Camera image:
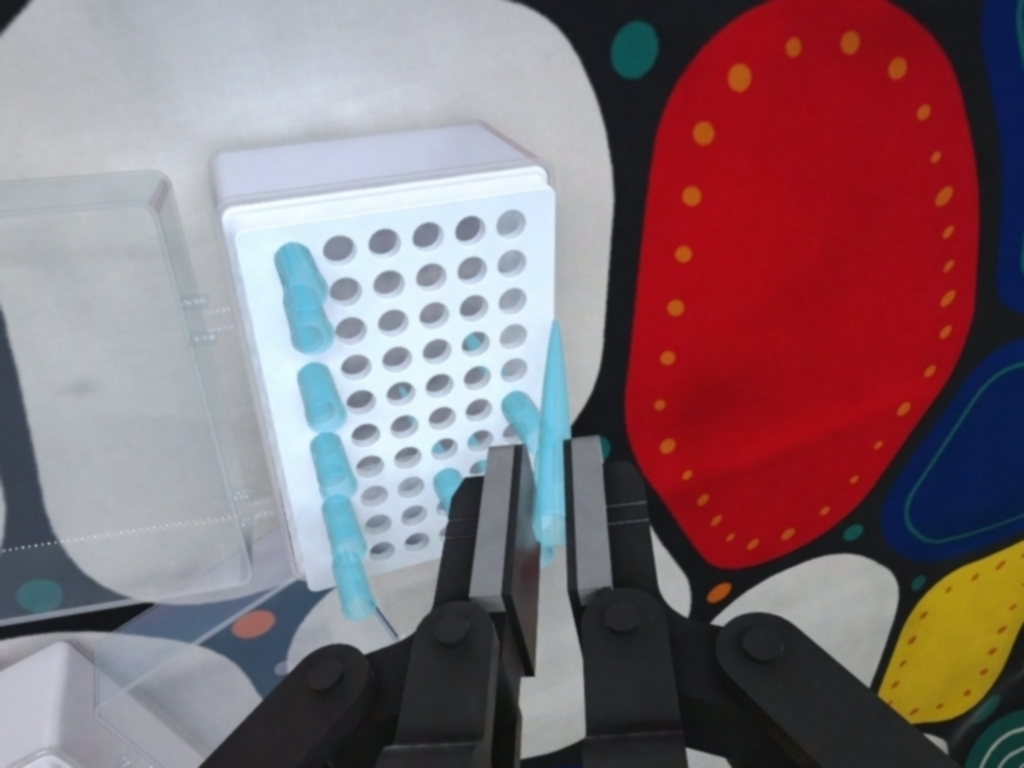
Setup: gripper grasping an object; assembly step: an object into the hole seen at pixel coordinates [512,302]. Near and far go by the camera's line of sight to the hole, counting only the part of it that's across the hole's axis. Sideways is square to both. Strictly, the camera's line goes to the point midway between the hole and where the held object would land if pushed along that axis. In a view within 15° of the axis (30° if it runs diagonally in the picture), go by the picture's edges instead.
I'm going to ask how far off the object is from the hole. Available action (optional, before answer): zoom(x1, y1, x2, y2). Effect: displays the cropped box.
zoom(460, 250, 640, 430)
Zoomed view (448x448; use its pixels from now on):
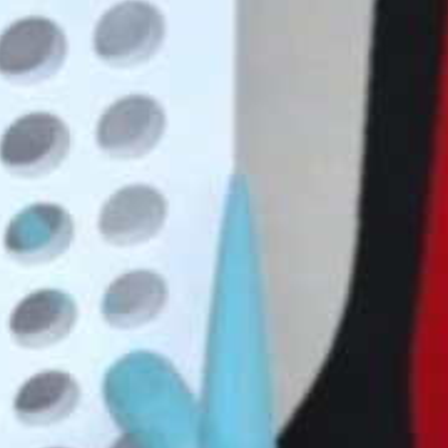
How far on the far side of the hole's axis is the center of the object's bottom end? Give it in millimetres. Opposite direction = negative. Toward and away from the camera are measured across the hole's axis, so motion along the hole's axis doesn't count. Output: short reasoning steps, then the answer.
Leading end at (237,176), hole at (131,130)
Gap along the axis ≈ 9.2 mm
Pushed straight in, it lands at (203,139)
Its miss has a component of 54.7 px away from the camera
Scale that way ≈ 7.91 px/mm
Offset = 54.7 / 7.91 = 6.9 mm
Answer: 6.9
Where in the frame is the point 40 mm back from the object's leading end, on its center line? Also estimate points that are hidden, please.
(235,428)
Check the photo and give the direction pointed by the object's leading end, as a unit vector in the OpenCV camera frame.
[0.05, -0.61, 0.79]
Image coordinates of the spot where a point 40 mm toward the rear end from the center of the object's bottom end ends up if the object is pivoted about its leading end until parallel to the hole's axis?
(418,375)
